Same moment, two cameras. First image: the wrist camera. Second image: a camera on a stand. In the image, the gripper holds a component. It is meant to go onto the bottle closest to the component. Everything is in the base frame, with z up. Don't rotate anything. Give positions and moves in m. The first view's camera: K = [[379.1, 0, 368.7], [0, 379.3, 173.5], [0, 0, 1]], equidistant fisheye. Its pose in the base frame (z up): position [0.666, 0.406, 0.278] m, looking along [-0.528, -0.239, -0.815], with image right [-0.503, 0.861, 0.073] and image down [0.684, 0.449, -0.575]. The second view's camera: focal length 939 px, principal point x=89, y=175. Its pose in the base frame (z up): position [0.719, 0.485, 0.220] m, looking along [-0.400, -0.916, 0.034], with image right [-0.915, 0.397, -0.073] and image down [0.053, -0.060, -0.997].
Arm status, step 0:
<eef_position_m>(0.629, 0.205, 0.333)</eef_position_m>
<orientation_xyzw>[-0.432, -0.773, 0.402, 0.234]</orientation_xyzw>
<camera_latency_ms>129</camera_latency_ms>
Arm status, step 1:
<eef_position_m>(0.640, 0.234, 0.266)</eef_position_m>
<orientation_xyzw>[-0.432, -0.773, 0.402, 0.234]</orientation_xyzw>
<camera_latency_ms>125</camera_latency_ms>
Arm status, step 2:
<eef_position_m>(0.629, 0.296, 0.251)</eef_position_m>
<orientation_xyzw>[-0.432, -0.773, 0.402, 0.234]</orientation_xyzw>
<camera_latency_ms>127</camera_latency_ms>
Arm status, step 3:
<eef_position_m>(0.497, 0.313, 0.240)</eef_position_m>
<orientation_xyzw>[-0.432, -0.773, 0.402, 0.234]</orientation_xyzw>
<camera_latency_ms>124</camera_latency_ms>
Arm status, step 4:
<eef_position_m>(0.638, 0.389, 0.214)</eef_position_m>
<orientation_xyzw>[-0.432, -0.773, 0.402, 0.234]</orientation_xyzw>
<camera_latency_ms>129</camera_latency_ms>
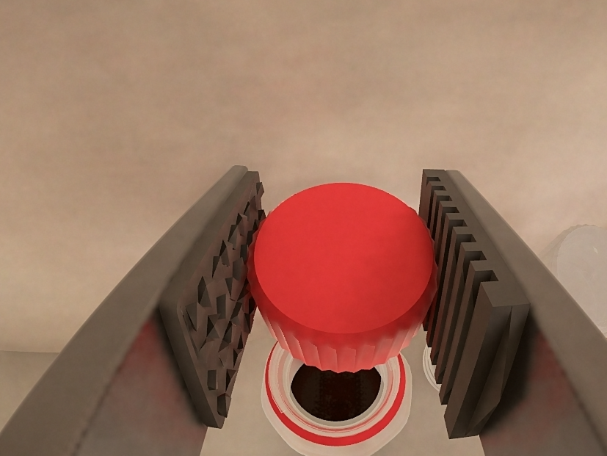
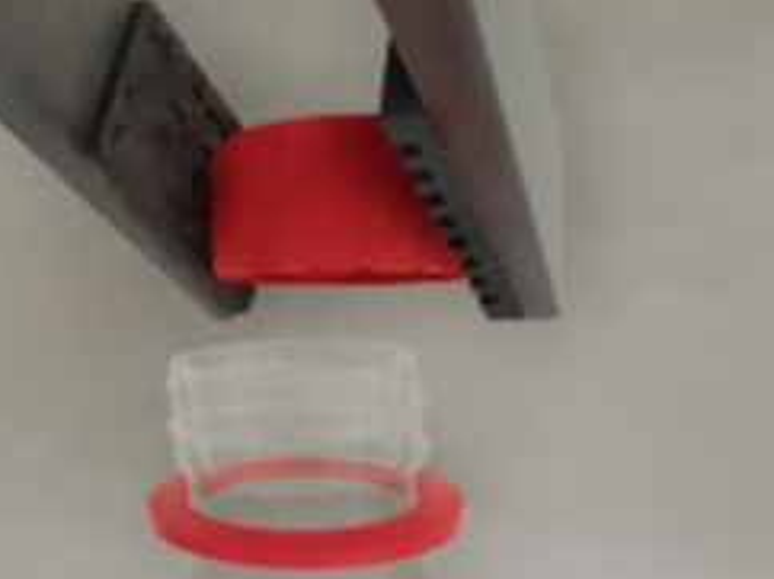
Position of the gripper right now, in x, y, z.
(0.638, 0.389, 0.214)
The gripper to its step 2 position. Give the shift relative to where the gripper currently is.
(-0.009, -0.093, 0.037)
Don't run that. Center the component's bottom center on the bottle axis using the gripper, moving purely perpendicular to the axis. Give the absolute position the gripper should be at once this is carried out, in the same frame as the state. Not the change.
(0.651, 0.395, 0.214)
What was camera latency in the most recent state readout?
129 ms
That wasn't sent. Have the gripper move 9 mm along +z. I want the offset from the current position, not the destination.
(0.000, 0.000, 0.009)
